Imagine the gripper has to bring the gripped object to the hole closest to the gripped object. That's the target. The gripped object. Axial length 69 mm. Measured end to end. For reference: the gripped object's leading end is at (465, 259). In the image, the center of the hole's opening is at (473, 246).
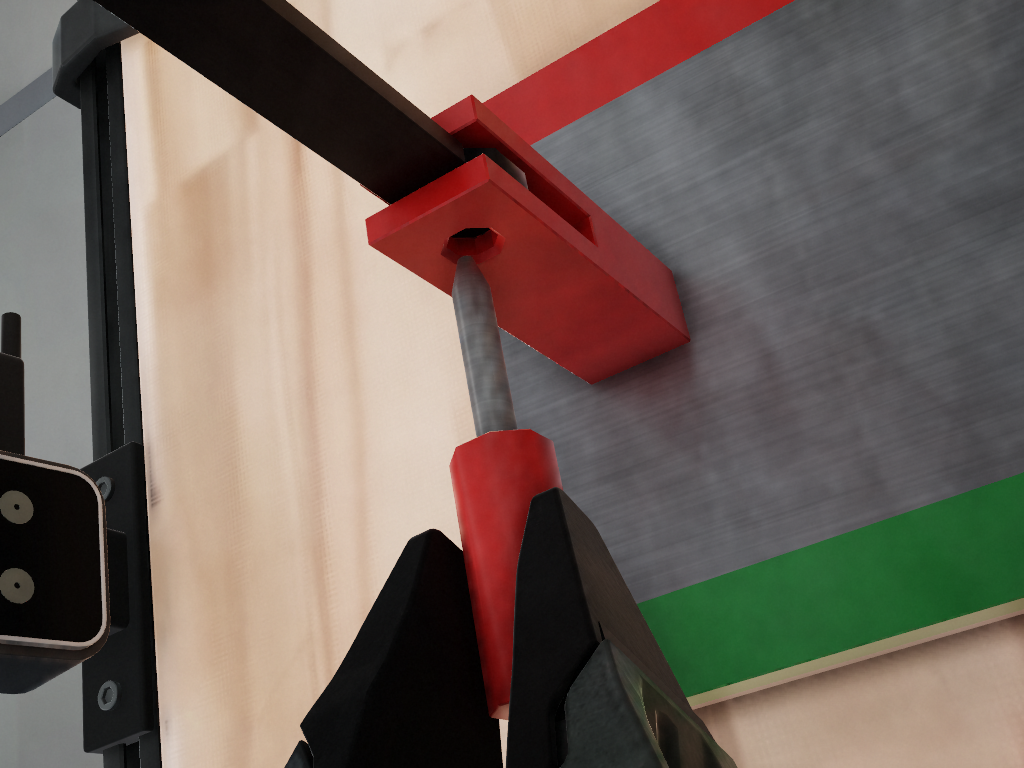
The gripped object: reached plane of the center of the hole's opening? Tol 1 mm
yes
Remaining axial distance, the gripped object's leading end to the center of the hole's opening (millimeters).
0.6 mm
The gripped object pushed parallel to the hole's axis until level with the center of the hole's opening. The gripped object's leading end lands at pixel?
(464, 255)
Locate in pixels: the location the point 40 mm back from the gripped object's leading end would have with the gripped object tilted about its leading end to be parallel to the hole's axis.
(508, 498)
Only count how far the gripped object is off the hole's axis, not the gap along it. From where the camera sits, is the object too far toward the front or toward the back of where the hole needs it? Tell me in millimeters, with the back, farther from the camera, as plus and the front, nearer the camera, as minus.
+2.3 mm
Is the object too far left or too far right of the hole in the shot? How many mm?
Left, 1.6 mm
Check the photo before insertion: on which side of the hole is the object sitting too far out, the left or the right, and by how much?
The left, 1.6 mm
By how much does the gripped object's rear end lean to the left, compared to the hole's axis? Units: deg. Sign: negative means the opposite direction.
0
